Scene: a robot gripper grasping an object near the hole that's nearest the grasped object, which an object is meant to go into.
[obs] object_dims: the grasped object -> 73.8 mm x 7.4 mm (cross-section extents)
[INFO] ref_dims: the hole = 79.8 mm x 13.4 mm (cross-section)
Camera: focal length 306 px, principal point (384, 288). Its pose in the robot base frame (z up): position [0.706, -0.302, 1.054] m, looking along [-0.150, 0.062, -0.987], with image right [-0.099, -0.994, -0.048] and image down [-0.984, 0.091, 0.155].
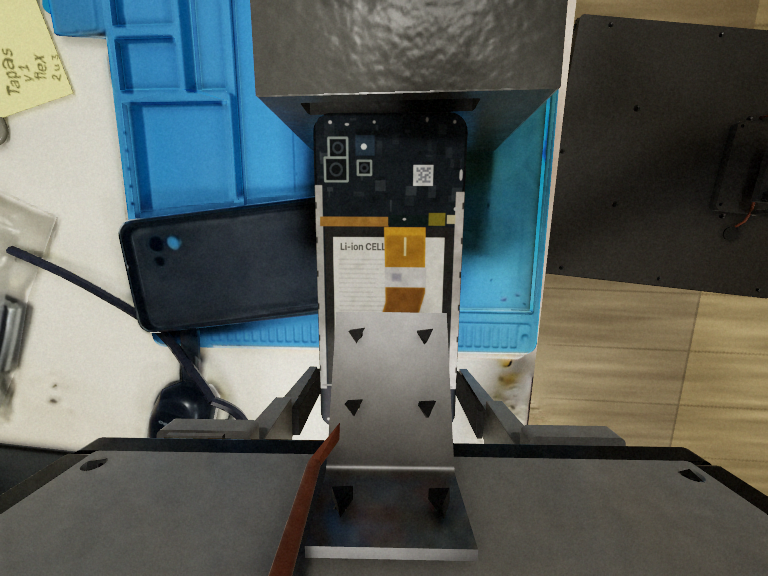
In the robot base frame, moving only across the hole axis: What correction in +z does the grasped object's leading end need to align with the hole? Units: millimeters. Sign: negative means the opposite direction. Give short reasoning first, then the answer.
Move right ≈ -0.4 mm, along [-0.10, -0.99, -0.03]
Move away from the camera ≈ -6.6 mm, along [0.00, 0.03, -1.00]
z: -0.4 × -0.03 + -6.6 × -1.0 = 6.6 mm
=> 6.6

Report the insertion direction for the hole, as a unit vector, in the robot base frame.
[0.99, -0.10, 0.00]

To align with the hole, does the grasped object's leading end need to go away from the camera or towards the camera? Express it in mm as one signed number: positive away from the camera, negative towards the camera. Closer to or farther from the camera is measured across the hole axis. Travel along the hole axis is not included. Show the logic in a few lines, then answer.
Leading end at (390, 115), hole at (389, 107)
Gap along the axis ≈ 1.0 mm
Pushed straight in, it lands at (390, 112)
Its miss has a component of 5.8 px away from the camera
Scale that way ≈ 0.89 px/mm
Offset = 5.8 / 0.89 = 6.5 mm
=> -6.5

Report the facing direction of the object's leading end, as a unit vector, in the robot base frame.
[0.99, -0.11, 0.00]

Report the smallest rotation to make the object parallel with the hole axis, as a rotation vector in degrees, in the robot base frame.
[0, 0, 0]

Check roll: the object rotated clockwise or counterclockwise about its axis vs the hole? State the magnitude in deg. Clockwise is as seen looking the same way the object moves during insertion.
Clockwise, 2 degrees

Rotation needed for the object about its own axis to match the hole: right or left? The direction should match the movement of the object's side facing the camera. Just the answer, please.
Left
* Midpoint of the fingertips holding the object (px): (387, 379)
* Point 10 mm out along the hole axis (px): (389, 130)
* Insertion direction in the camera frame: [0.00, -0.99, -0.16]
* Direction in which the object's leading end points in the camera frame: [0.01, -0.99, -0.15]
